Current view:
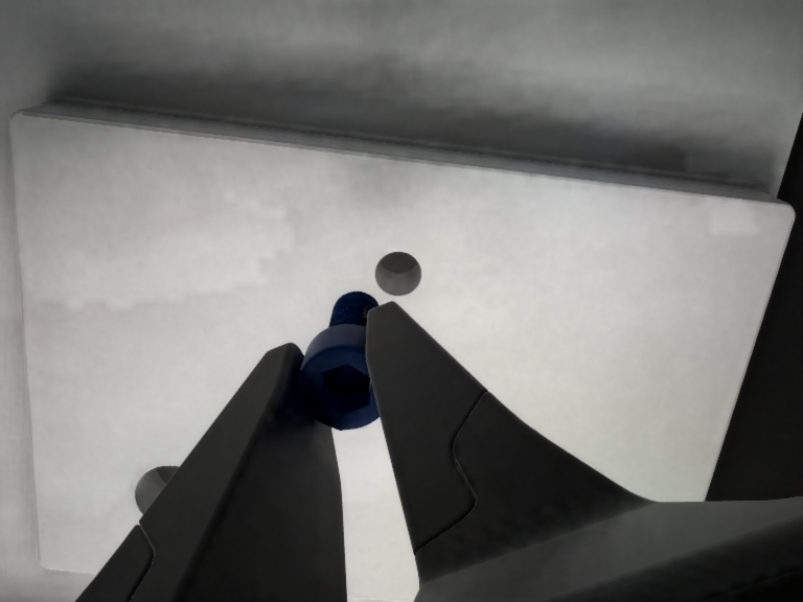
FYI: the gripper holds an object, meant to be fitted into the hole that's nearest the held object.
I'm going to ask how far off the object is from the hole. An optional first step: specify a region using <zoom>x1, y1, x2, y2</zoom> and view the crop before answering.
<zoom>280, 220, 470, 410</zoom>
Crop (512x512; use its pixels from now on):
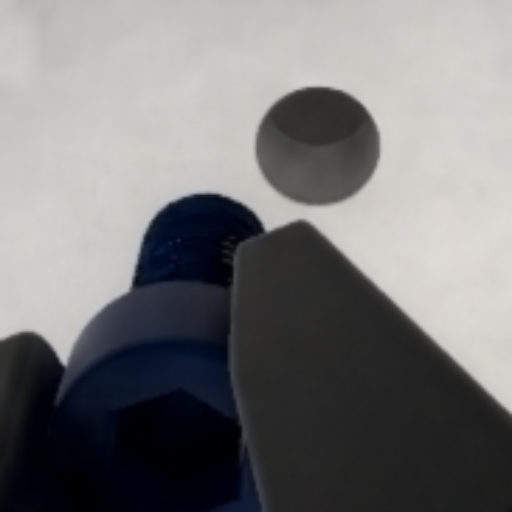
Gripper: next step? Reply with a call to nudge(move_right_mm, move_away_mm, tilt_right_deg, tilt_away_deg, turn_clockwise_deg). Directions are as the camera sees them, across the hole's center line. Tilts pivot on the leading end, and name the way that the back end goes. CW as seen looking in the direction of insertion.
nudge(7.0, 0.0, 0, 0, 0)
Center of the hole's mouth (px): (318, 146)
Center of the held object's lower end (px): (206, 250)
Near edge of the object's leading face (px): (210, 189)
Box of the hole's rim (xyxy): [257, 87, 378, 204]
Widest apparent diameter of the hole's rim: 122 px
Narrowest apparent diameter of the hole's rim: 116 px
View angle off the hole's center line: 18.2 degrees
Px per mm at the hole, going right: 13.6
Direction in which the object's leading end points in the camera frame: [0.00, -0.34, 0.94]
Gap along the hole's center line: 23 mm
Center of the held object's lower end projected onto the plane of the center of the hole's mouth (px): (223, 138)
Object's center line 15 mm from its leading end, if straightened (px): (191, 348)
